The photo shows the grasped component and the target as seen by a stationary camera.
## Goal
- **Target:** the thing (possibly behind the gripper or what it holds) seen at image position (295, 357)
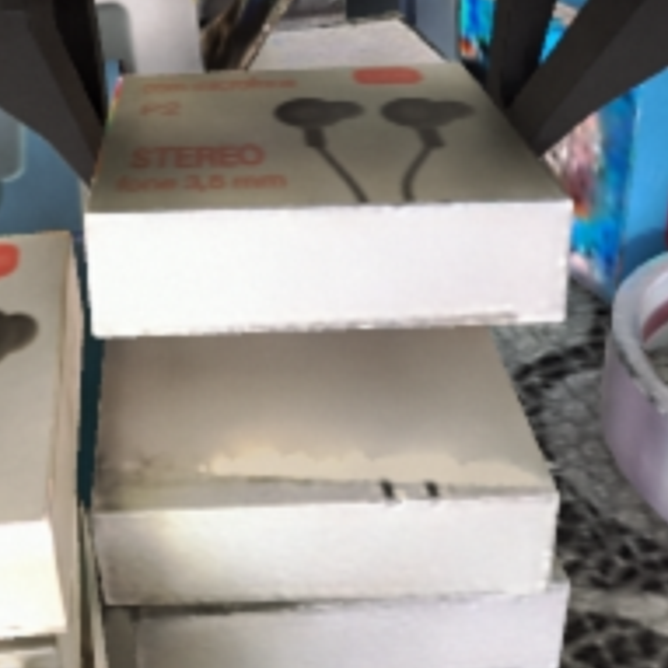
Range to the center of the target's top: 21.6 cm
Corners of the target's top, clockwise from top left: [108, 259], [452, 236], [564, 497], [87, 516]
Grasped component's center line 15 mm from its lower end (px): [301, 165]
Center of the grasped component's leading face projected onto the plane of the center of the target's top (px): [305, 307]
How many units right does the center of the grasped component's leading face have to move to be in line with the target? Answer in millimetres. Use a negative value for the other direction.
-2.5
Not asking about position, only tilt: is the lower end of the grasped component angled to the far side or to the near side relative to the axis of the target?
Near side
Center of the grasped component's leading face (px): [302, 235]
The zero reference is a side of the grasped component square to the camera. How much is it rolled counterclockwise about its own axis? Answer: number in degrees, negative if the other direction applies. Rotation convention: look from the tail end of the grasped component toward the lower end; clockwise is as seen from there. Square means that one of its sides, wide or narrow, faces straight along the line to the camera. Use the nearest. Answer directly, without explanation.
4.9
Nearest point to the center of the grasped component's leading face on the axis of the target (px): [291, 282]
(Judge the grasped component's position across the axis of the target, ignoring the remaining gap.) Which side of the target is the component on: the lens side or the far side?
the far side
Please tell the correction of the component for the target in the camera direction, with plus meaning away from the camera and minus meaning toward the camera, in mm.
-15.2 mm
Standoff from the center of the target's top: 17.7 mm
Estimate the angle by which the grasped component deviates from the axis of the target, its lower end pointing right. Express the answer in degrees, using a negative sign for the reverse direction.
-1.6
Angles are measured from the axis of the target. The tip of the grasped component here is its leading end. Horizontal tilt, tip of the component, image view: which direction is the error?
Left
